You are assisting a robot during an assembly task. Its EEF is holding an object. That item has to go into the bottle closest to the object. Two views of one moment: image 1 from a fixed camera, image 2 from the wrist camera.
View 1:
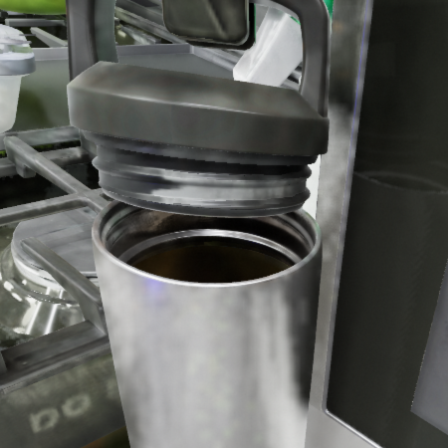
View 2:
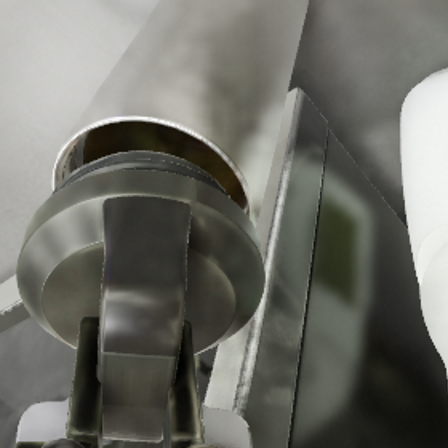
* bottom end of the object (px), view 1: (208, 198)
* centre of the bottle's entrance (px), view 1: (212, 226)
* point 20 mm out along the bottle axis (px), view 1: (209, 169)
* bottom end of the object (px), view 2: (141, 226)
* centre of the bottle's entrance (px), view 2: (147, 210)
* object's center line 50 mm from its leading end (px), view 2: (136, 346)
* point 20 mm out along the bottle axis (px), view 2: (131, 248)
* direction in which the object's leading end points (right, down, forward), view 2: [0.06, -0.74, 0.67]
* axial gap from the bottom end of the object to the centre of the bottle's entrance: 9.8 mm
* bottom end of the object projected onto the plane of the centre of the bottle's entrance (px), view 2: (149, 208)
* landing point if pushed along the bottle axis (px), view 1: (209, 225)
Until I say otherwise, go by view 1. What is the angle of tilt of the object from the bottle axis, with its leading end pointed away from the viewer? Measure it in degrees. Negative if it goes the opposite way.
-14
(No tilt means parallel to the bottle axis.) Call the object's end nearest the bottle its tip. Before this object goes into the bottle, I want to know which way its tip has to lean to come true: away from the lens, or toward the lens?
Away from the lens
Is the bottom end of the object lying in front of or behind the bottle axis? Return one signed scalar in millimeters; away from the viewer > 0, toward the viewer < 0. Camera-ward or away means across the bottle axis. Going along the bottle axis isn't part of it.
0.6
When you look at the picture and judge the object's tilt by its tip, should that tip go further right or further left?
The tip should go further right.
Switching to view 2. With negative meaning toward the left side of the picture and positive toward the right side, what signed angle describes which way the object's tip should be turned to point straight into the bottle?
+14°
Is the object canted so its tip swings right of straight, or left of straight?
Left
